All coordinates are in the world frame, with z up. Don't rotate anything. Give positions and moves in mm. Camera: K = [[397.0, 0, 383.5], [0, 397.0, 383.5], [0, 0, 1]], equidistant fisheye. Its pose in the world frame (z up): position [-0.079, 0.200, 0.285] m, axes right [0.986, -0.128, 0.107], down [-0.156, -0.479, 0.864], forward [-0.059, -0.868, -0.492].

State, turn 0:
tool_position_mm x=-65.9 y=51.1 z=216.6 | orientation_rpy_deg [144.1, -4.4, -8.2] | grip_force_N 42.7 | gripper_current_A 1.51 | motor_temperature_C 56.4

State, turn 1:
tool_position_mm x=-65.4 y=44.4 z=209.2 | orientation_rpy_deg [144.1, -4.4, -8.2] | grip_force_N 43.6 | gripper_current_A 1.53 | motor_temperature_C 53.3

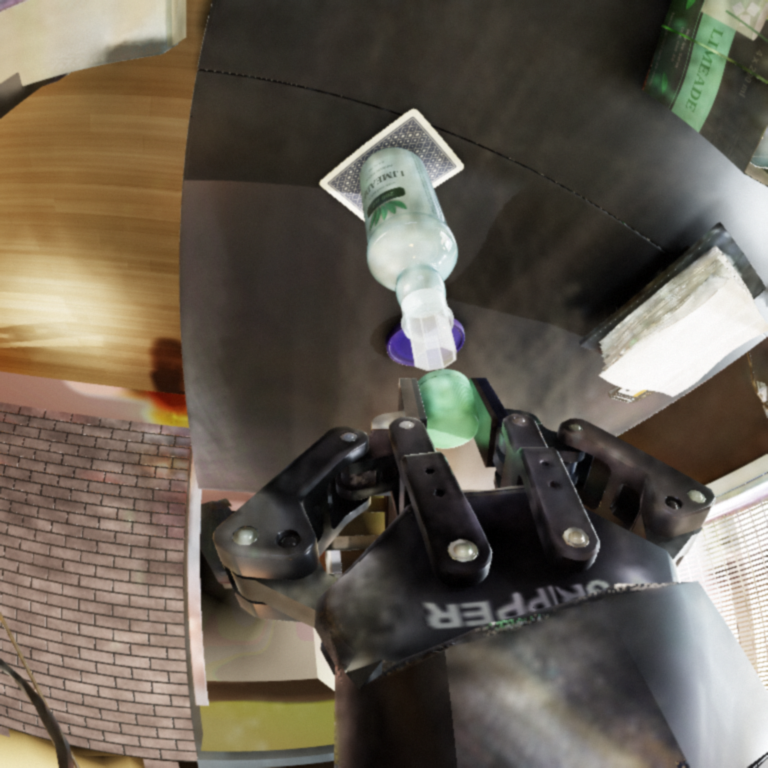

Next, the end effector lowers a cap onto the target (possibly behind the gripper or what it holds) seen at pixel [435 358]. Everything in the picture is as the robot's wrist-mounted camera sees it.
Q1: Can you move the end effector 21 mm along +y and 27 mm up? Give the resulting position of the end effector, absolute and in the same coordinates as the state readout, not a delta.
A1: x=-65.4 y=65.4 z=236.2

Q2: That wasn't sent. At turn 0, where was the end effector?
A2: x=-65.9 y=51.1 z=216.6

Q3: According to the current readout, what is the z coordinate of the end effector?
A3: 209.2 mm

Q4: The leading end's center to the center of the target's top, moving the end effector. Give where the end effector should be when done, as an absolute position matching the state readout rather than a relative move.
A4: x=-65.6 y=46.3 z=193.8
